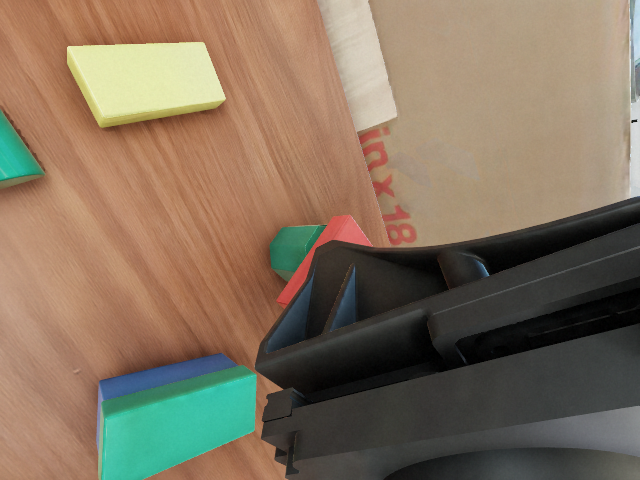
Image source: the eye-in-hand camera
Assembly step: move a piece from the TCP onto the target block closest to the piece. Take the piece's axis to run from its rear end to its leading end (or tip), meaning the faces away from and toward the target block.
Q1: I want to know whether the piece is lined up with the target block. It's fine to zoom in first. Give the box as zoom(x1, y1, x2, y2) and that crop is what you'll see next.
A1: zoom(210, 200, 410, 400)
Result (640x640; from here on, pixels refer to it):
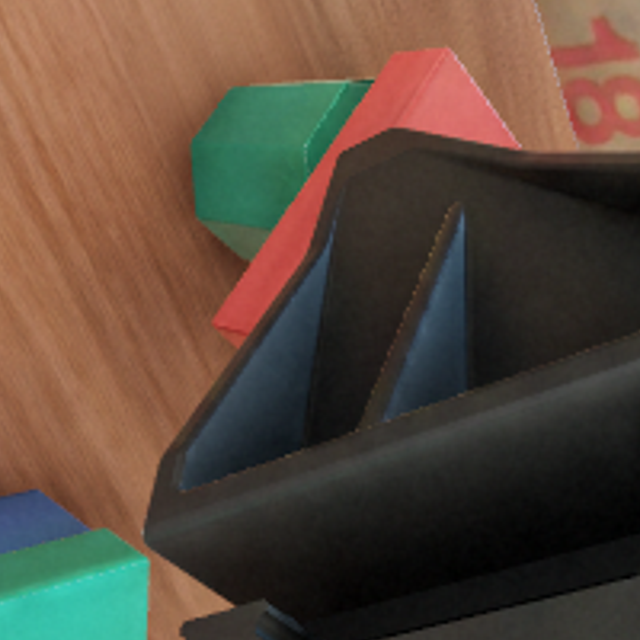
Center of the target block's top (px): x=385, y=177
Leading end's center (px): x=354, y=227
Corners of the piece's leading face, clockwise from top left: x=392, y=50, x=470, y=151, x=313, y=417, x=207, y=323
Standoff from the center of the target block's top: 5 mm
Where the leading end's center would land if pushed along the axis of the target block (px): x=338, y=224

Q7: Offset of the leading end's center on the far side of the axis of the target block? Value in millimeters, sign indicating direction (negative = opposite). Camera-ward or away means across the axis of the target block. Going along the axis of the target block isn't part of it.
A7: -10

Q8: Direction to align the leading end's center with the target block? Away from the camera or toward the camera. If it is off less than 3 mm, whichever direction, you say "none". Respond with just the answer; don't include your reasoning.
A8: Away

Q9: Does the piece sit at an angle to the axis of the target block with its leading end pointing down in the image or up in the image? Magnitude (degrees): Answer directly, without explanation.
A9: Down, 1°

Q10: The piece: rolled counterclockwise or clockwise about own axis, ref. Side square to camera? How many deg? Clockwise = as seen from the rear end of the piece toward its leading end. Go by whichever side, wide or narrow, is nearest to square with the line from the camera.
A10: Clockwise, 33°
